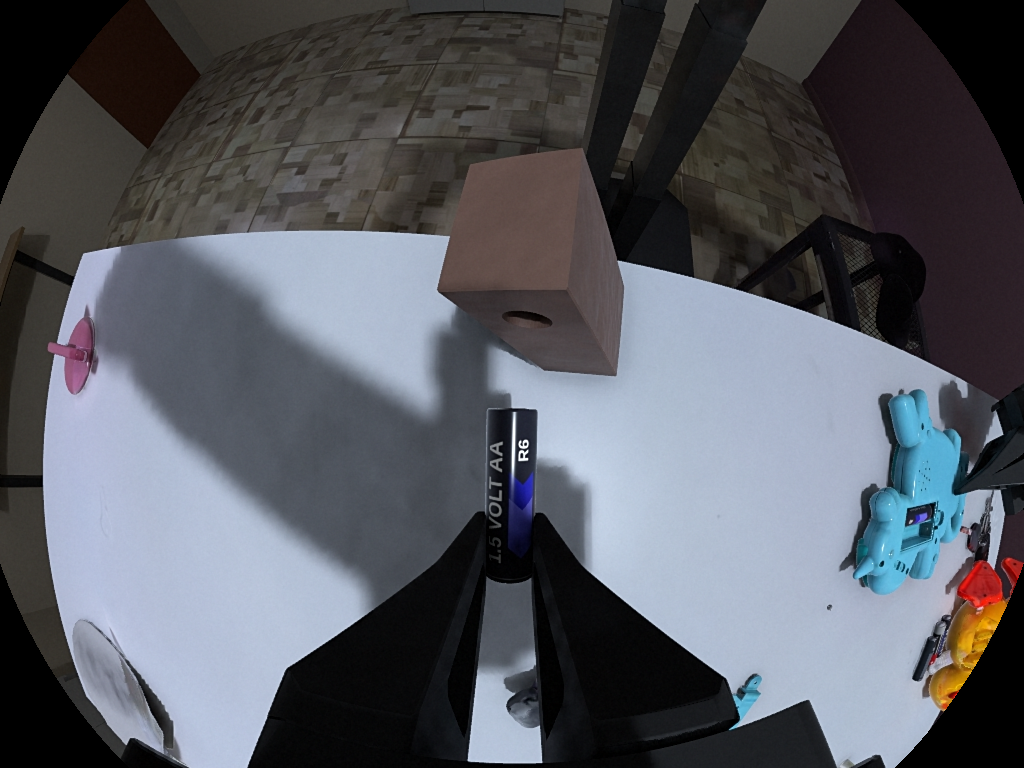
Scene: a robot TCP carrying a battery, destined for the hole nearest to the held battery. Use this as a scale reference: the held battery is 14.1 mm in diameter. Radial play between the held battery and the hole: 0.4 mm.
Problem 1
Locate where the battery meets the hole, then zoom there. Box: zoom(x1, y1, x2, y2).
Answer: zoom(350, 250, 710, 610)
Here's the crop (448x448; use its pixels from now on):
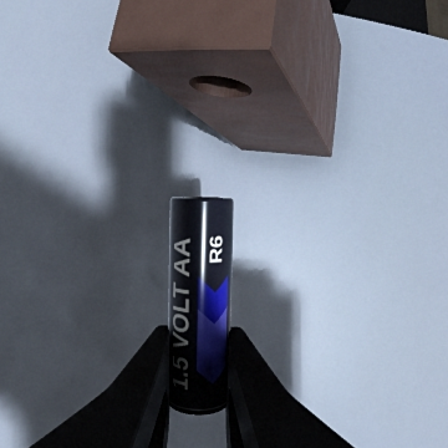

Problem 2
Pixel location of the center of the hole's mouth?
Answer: [220, 87]

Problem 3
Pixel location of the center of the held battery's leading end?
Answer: [202, 196]

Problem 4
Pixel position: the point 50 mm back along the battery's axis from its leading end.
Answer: [197, 406]

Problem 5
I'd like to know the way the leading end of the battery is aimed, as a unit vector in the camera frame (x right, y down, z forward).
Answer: [0.02, -1.00, 0.06]

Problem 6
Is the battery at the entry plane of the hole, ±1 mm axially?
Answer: no

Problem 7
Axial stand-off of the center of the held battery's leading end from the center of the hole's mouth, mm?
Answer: 25.7 mm

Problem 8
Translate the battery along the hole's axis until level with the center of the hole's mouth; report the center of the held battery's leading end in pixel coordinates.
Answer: [219, 87]

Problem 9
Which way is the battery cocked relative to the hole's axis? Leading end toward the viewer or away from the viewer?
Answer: toward
